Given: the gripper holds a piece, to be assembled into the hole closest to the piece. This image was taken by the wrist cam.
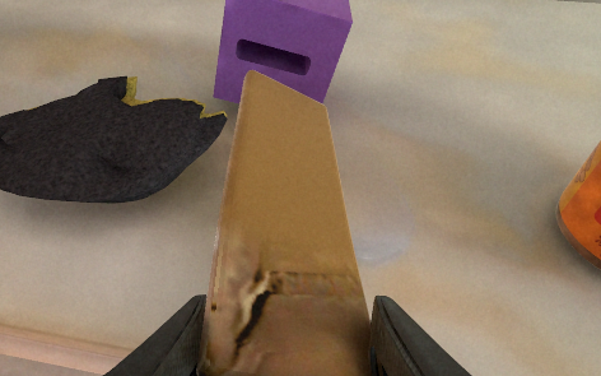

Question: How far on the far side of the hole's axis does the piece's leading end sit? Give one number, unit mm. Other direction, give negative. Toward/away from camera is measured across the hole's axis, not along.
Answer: -17.8
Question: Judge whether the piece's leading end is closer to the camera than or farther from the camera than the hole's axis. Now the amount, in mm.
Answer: 17.8 mm closer
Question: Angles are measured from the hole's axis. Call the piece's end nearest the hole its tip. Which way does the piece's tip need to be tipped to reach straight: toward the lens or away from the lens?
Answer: Toward the lens, by 6°.
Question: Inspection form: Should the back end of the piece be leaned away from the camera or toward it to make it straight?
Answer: The back end should be leaned 6° away from the camera.
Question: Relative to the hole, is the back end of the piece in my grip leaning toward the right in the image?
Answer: Yes
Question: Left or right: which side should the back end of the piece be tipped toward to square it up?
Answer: Left
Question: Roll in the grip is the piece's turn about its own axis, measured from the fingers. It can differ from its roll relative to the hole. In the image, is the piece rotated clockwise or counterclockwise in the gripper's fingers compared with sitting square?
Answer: clockwise
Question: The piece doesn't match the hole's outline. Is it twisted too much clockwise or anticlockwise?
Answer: clockwise
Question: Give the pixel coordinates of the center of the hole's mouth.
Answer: [273, 57]
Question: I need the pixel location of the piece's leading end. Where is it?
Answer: [286, 93]
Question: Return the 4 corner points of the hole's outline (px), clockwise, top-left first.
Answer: [237, 37], [312, 57], [306, 76], [234, 57]
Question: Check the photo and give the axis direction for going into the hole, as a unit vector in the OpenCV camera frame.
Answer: [0.03, -0.73, 0.68]
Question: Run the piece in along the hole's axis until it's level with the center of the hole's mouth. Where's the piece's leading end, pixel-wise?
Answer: [290, 32]
